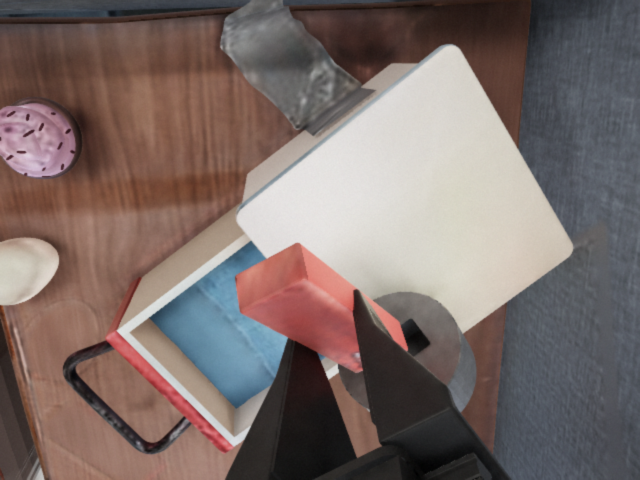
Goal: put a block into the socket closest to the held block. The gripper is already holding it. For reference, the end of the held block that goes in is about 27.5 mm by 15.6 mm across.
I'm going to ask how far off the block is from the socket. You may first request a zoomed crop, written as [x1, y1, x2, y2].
[230, 190, 490, 450]
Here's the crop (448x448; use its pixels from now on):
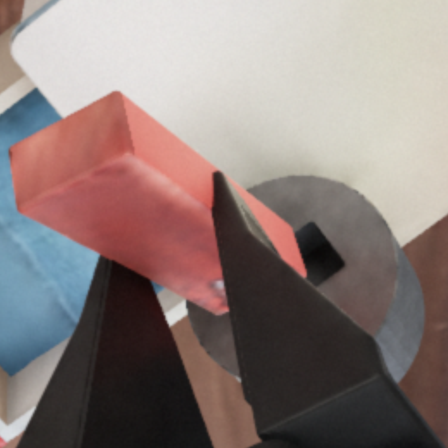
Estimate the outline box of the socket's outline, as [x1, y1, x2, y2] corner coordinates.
[228, 219, 346, 329]
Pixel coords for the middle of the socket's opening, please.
[285, 273]
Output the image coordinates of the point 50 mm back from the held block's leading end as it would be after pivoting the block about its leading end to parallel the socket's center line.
[176, 187]
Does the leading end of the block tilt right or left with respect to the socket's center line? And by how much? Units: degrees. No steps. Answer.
right, 5.0°
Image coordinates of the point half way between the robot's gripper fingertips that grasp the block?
[180, 218]
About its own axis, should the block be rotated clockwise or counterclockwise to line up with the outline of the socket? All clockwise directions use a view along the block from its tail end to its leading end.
counterclockwise
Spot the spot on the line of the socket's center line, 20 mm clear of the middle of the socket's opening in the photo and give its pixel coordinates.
[260, 243]
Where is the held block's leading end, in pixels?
[254, 271]
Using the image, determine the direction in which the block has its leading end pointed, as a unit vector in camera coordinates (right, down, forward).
[0.51, 0.43, 0.75]
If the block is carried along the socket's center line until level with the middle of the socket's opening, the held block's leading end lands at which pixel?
[262, 280]
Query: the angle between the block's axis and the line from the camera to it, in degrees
29.5°
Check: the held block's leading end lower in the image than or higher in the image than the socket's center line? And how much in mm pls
lower, 0.7 mm
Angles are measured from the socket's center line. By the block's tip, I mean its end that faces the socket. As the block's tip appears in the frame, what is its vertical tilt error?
Tip tilted up
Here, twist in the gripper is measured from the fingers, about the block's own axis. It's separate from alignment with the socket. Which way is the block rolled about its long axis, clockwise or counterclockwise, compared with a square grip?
clockwise
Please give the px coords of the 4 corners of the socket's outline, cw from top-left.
[228, 281], [312, 219], [346, 264], [258, 329]
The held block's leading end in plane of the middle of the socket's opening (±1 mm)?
no
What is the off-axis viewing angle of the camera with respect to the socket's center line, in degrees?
28.8°
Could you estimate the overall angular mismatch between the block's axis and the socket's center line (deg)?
7.3°
